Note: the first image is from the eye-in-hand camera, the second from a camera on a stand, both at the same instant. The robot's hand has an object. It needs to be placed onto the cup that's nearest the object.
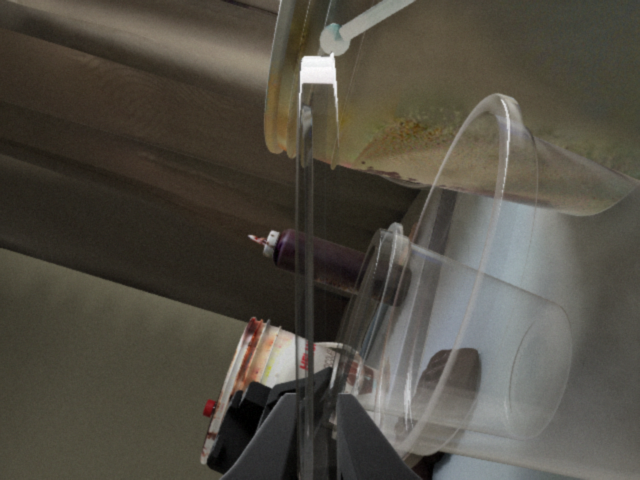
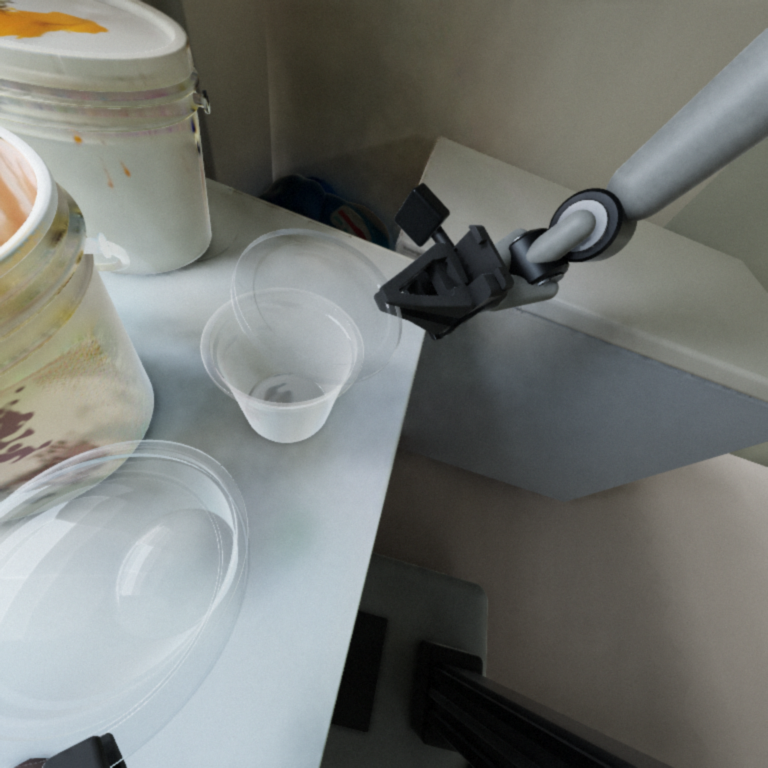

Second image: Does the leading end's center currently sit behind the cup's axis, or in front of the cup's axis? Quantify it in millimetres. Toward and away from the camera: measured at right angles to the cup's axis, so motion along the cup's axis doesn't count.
13 mm behind
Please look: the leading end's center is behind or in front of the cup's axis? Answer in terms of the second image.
behind
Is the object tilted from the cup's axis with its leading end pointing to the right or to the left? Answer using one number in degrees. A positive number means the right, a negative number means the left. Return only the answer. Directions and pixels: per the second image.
-14
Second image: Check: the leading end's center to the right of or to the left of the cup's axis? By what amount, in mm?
26 mm right
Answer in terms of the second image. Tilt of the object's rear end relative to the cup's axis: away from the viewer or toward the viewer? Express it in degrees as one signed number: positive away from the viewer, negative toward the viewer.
-10
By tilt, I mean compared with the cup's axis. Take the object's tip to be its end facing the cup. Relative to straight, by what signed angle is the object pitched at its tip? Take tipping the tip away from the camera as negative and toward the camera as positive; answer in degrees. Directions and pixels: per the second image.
-10°
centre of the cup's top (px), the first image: (428, 276)
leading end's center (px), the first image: (330, 291)
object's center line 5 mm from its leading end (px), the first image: (312, 291)
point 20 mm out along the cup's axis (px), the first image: (368, 258)
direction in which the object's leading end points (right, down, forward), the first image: [1.00, 0.00, 0.01]
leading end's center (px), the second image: (326, 305)
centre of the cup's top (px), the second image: (288, 340)
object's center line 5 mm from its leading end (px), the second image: (328, 301)
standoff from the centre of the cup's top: 30 mm
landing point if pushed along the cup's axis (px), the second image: (322, 331)
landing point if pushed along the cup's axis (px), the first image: (433, 322)
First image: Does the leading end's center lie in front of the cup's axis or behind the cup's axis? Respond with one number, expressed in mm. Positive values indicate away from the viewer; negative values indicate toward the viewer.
-26
